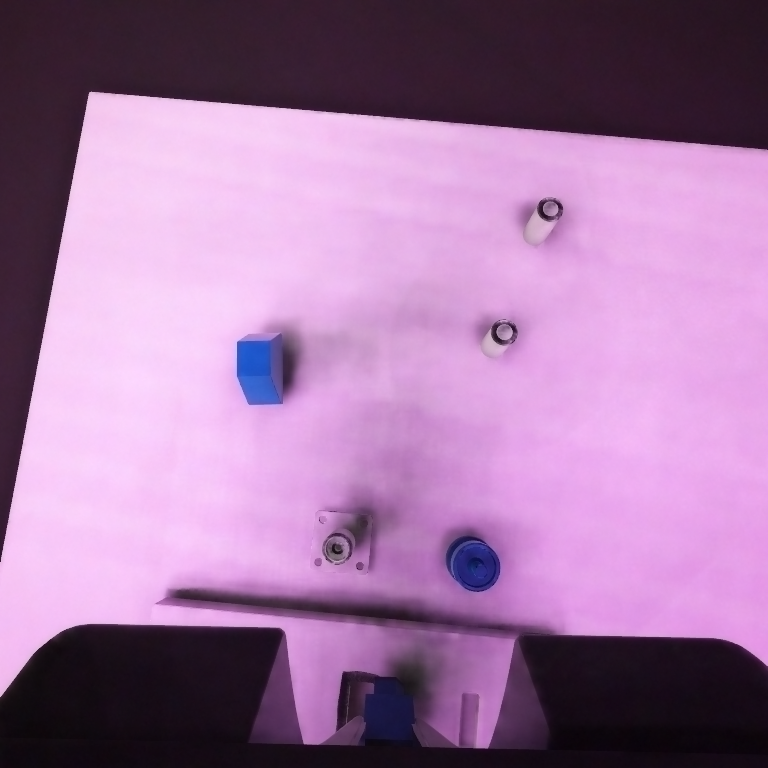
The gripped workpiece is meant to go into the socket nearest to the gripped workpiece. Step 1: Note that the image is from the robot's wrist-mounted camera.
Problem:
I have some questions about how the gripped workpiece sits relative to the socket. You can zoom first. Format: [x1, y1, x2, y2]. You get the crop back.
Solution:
[330, 568, 530, 768]
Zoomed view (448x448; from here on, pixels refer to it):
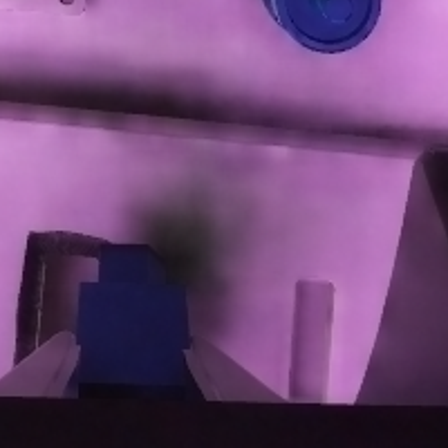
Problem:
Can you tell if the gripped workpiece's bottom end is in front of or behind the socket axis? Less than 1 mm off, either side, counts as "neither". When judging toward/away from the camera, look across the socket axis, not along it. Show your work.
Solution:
Leading end at (130, 308), socket at (76, 335)
Gap along the axis ≈ 3.9 mm
Pushed straight in, it lands at (130, 296)
Its miss has a component of 40.7 px toward the viewer
Scale that way ≈ 8.77 px/mm
Offset = 40.7 / 8.77 = 4.6 mm
=> in front
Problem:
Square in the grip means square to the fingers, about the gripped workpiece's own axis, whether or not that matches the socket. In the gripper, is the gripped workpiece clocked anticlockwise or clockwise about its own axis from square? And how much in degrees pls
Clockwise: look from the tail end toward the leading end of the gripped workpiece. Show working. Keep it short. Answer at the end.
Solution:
Across its leading end, its midline runs from (98, 307) to (163, 309)
Square in the fingers, that would run from (98, 308) to (163, 309)
So it's rolled about 1° clockwise
=> 1 degree clockwise
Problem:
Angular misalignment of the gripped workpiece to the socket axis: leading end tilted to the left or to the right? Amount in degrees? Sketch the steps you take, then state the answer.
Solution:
Leading end at (130, 308)
10 mm back along its center line: (130, 367)
If it were straight, that would be at (131, 343)
The difference has a component of 0.2 px to the left
At about 8.91 px/mm, that's 0.2 / 8.91 = 0.0 mm
Its tail end leans asin(0.0 / 10) = 0° that way
=> 0 degrees
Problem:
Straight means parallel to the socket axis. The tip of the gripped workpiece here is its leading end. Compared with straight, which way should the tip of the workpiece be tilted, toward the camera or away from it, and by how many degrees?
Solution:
Away from the camera, 15°
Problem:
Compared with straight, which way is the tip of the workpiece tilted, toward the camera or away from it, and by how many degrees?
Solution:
Toward the camera, 15°
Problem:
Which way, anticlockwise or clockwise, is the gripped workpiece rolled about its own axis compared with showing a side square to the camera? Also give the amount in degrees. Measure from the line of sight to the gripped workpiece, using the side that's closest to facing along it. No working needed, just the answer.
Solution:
1 degree clockwise
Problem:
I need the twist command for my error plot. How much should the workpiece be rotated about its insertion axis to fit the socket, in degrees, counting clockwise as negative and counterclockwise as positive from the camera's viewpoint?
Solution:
-4°
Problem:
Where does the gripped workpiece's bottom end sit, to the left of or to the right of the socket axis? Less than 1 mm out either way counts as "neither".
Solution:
right
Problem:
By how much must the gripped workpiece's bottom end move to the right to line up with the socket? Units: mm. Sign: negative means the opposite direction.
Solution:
-6.5
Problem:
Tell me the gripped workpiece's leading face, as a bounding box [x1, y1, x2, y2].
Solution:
[96, 243, 164, 373]
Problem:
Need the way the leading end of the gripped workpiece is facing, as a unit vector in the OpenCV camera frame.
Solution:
[0.01, -0.10, 0.99]
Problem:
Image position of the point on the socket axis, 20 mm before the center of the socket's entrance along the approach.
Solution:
(70, 412)
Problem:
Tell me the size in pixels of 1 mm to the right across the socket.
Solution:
8.2
